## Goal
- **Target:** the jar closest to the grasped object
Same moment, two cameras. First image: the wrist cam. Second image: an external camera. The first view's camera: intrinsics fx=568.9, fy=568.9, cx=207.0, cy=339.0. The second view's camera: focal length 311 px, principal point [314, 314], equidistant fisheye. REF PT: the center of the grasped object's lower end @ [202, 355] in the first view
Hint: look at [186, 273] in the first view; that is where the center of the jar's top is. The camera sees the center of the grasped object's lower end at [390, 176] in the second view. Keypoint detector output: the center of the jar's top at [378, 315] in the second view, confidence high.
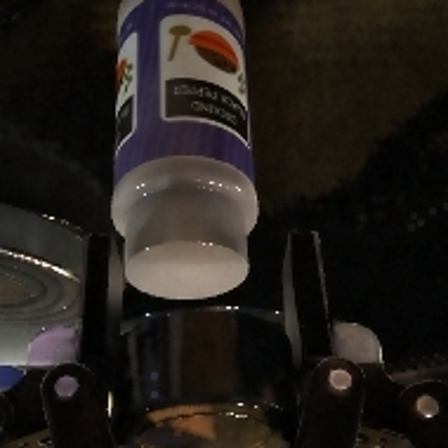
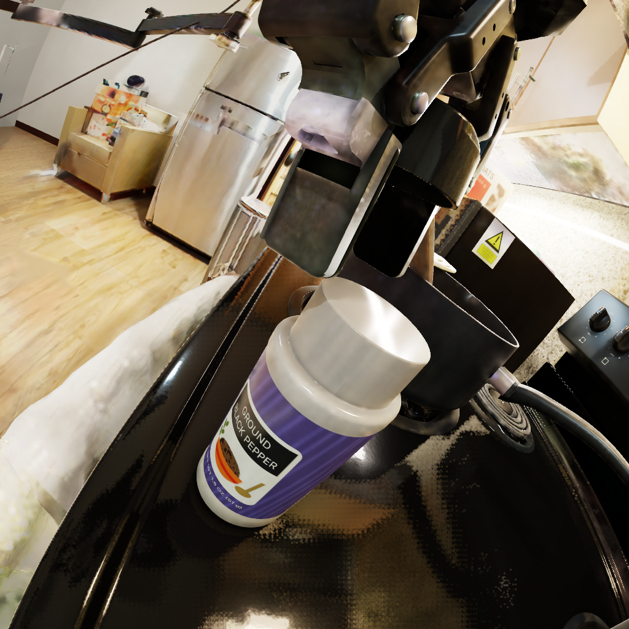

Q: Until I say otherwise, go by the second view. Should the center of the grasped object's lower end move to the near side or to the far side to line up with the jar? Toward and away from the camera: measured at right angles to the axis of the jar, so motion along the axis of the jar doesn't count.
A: Near side
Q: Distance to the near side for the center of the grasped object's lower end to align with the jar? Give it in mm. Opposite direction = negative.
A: +11.7
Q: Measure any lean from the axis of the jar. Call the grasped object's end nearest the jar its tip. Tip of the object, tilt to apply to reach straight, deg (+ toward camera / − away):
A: -3°
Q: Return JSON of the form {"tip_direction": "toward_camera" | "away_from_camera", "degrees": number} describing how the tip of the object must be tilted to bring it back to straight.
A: {"tip_direction": "away_from_camera", "degrees": 3}
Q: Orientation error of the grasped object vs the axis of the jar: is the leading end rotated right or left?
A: Right
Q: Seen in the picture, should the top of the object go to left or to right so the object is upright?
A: right
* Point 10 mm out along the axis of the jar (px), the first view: [187, 302]
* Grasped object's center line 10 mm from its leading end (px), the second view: [403, 148]
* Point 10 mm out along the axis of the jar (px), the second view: [399, 288]
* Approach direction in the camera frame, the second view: [-0.50, 0.76, 0.41]
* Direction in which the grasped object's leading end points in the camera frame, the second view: [-0.41, 0.84, 0.35]
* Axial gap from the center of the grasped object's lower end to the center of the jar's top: 35.4 mm
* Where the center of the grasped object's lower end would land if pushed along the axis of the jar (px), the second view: [330, 269]
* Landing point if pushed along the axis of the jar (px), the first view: [198, 234]
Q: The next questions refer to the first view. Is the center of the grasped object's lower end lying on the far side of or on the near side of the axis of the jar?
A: Near side
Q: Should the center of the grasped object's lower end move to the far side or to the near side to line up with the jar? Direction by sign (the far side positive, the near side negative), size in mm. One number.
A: +23.2
